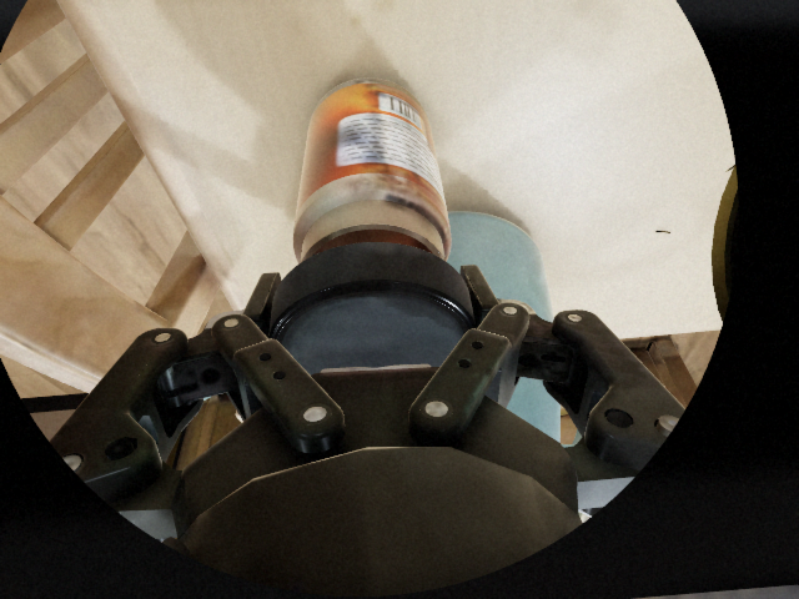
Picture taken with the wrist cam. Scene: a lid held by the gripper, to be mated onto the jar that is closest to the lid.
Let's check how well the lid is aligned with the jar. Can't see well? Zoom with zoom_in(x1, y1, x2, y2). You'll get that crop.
zoom_in(160, 10, 560, 410)
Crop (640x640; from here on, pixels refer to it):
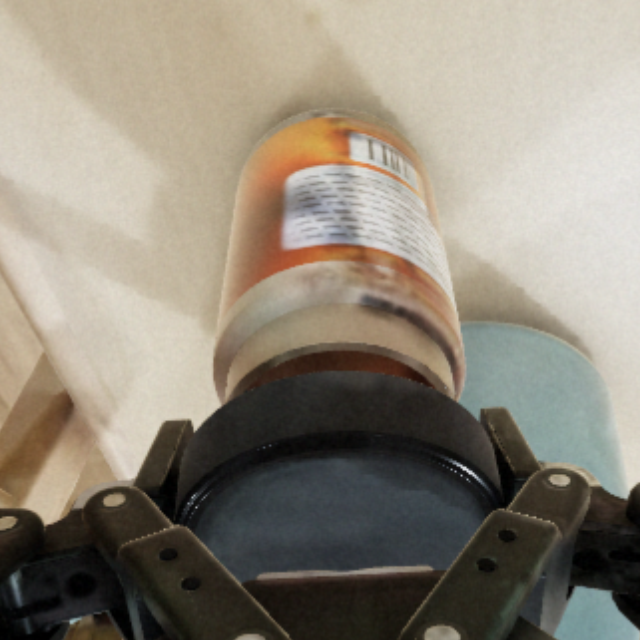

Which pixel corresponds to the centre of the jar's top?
(341, 432)

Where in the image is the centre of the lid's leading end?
(340, 485)

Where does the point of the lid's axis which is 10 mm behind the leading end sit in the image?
(341, 519)

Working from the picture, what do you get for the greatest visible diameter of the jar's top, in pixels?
238

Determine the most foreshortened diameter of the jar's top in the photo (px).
162

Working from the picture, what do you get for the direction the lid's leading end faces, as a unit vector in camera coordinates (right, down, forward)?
[-0.07, -0.76, 0.64]

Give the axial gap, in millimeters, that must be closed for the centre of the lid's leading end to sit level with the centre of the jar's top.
31.0 mm

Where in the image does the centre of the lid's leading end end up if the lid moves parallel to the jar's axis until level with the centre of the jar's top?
(338, 394)

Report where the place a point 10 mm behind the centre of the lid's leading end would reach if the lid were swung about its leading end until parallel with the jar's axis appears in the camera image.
(341, 519)

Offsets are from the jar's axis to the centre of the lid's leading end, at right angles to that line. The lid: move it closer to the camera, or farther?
Farther

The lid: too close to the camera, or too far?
Too close

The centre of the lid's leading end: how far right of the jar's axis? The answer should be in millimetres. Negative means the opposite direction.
-0.7
